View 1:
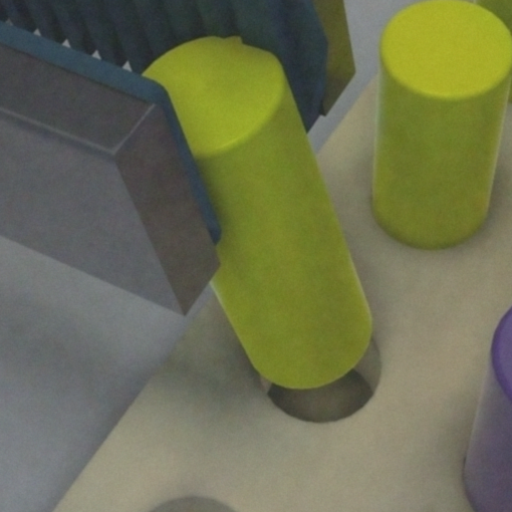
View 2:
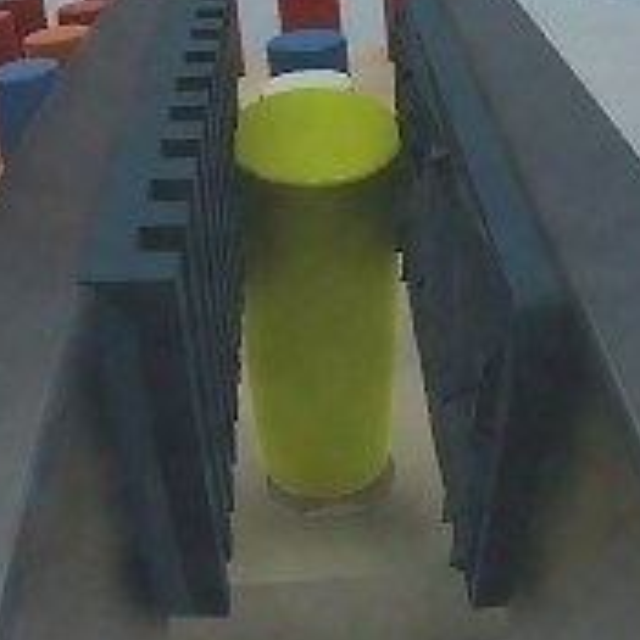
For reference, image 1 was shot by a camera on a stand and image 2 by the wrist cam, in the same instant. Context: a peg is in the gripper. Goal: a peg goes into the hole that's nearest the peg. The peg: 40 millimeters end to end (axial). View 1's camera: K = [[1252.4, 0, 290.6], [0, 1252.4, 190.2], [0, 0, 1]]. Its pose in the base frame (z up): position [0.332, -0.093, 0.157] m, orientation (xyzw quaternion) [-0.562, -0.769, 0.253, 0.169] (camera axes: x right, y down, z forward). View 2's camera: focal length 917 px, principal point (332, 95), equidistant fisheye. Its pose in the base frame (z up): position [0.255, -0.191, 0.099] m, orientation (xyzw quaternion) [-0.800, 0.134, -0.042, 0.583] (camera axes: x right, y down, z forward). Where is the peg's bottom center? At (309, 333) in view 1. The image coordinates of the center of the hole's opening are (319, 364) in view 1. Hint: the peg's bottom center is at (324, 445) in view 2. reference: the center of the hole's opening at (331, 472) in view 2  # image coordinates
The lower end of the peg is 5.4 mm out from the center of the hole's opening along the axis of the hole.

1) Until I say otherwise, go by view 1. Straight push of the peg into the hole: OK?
No. Swing the peg's tail end 12° right and 3° to the near side, pivoting on its bottom. Shift the peg 1.1 mm right and 1.1 mm to the near side. Then guide it straight in.
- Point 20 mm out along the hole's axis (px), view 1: (318, 272)
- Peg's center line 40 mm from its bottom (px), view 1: (203, 94)
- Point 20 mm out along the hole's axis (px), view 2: (313, 325)
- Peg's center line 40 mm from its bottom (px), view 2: (313, 132)
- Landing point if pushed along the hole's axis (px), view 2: (328, 481)
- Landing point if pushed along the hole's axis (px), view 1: (310, 356)
